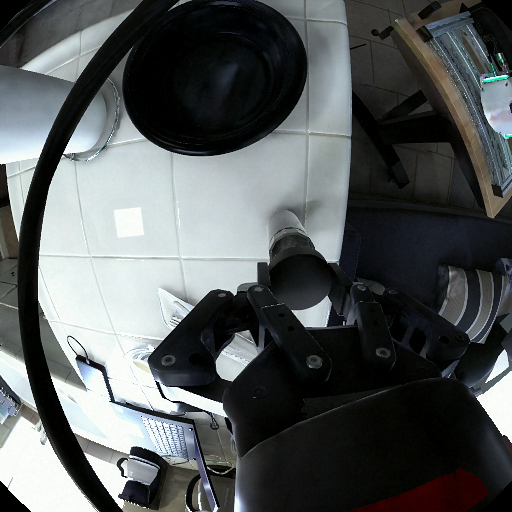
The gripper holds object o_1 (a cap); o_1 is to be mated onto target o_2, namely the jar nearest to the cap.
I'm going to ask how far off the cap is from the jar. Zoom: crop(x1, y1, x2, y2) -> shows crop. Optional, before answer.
crop(230, 210, 340, 320)
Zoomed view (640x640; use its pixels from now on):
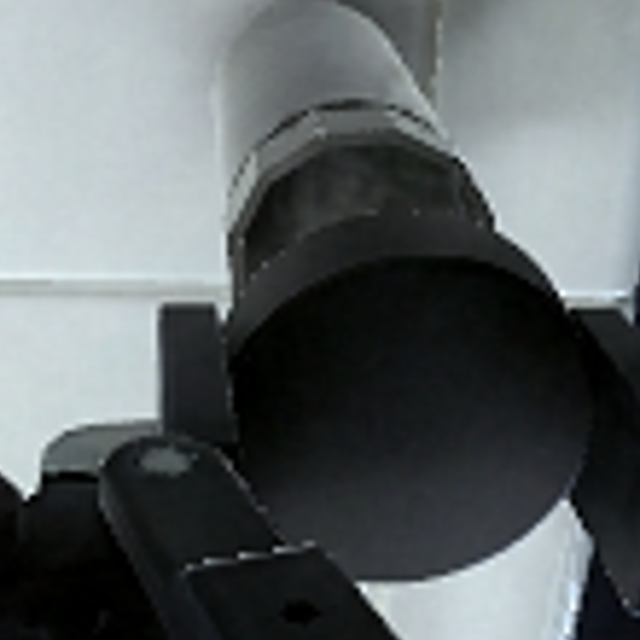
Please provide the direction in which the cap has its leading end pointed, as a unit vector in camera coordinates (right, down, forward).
[0.00, -0.46, 0.89]
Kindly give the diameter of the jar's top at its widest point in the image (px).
273
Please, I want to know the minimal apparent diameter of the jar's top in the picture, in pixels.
249
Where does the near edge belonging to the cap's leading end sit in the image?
(342, 218)
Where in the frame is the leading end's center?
(392, 377)
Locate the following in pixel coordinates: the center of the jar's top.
(363, 259)
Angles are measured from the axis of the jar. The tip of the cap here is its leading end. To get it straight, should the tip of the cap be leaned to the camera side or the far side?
Lean it 4.0° to the far side.
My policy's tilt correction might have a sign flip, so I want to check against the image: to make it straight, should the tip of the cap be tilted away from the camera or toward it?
The tip should be tilted away from the camera.
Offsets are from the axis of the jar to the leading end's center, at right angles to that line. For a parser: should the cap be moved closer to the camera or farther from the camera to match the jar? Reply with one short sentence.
It should be moved closer to the camera.
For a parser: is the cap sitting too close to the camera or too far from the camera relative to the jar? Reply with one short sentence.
It is too far from the camera.
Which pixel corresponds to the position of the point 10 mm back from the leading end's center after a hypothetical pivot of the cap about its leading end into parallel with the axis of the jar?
(405, 418)
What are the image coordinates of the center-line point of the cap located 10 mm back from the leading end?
(405, 423)
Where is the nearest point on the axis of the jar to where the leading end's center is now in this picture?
(397, 365)
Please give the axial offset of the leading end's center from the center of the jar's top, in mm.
33.1
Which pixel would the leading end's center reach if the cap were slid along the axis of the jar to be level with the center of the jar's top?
(359, 270)
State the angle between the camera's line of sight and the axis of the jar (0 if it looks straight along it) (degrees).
24.1
